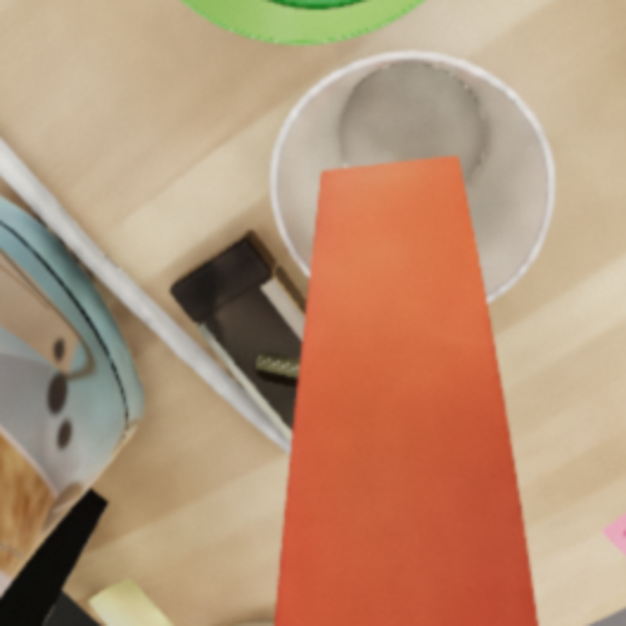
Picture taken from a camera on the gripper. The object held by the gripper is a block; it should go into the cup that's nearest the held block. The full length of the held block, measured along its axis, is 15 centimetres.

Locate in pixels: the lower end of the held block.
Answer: (397, 220)

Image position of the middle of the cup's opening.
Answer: (411, 195)

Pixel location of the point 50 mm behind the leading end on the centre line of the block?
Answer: (403, 354)

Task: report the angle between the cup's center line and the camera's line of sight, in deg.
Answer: 16 degrees

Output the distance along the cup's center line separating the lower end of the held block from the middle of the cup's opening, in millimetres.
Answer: 5.8 mm

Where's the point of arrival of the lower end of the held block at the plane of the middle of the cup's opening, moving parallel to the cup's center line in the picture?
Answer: (397, 214)

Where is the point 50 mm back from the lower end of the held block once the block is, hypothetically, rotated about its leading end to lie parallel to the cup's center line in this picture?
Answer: (392, 296)

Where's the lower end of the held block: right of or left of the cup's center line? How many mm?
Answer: Left, 3.7 mm

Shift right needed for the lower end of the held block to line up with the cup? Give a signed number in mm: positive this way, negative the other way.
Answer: 3.7

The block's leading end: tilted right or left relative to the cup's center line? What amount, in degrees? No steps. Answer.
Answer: Left, 3 degrees

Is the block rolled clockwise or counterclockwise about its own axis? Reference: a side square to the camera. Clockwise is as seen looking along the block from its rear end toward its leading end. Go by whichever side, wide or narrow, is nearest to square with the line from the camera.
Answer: Counterclockwise

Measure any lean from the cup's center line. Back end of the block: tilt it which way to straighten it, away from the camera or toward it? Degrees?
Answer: Toward the camera, 17°

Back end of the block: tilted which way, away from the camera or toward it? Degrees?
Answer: Away from the camera, 17°

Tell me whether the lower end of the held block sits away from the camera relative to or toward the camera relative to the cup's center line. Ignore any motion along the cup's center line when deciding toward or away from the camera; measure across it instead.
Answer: Away

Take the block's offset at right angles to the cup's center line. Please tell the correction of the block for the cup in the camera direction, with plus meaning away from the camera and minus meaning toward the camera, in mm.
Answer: -5.6 mm

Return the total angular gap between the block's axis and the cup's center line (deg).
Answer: 17 degrees
